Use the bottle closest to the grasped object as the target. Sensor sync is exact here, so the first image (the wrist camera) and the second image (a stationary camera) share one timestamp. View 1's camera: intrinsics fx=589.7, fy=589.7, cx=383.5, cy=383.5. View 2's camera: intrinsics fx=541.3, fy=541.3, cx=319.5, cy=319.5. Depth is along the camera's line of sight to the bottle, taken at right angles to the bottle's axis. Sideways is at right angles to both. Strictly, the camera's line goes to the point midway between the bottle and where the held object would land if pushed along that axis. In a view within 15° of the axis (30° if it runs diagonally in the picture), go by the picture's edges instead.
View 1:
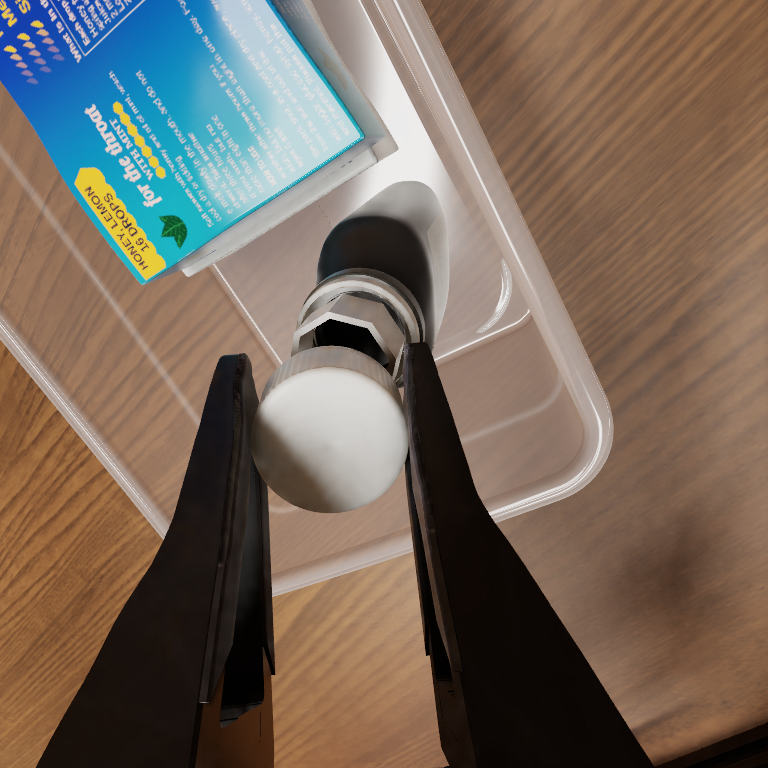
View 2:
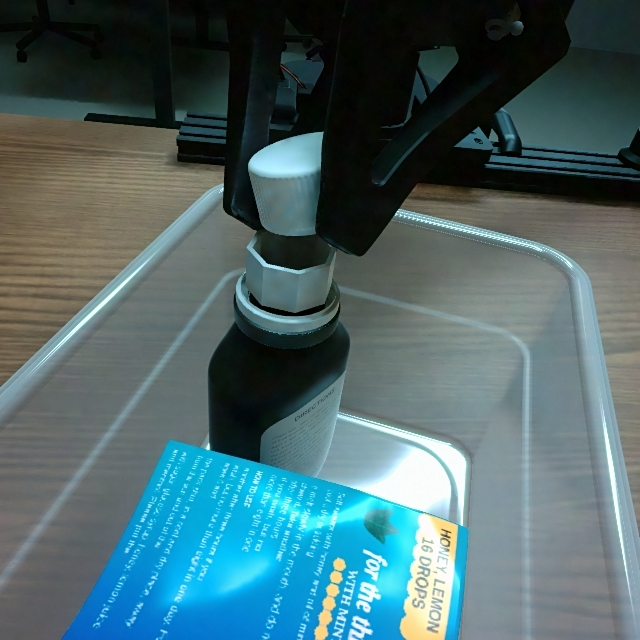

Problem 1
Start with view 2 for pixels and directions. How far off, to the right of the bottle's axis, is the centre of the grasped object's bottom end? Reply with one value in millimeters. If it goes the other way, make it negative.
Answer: 5
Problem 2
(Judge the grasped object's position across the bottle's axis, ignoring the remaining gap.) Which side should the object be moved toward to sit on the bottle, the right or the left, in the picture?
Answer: left
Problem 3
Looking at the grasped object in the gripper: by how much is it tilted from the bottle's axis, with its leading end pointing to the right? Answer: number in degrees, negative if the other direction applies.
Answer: 17
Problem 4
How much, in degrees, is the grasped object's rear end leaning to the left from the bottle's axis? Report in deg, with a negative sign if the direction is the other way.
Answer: 17
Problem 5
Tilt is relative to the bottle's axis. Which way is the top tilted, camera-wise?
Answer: Away from the camera.
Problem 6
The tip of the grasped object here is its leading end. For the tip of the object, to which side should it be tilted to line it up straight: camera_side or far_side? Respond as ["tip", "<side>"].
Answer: ["tip", "far_side"]
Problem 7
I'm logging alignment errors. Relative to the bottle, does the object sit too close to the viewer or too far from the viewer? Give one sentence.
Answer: It sits too far from the viewer.
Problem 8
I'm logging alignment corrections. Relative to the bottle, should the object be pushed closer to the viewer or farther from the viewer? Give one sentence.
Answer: It should be pushed closer to the viewer.
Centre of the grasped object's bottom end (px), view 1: (331, 415)
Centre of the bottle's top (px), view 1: (341, 365)
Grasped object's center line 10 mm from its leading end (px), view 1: (331, 432)
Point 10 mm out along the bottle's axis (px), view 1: (329, 385)
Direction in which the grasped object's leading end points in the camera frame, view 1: [-0.07, -0.29, 0.96]
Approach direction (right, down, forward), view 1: [0.18, -0.43, 0.88]
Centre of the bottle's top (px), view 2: (292, 247)
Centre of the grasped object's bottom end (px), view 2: (315, 209)
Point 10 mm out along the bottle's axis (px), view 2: (295, 214)
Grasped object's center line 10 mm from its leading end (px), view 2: (307, 173)
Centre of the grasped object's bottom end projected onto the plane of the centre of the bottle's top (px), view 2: (311, 239)
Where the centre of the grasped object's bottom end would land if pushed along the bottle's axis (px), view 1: (342, 395)
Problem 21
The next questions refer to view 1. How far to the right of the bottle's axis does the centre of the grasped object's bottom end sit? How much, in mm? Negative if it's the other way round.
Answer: 3
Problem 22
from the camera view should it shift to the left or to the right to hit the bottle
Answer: to the left
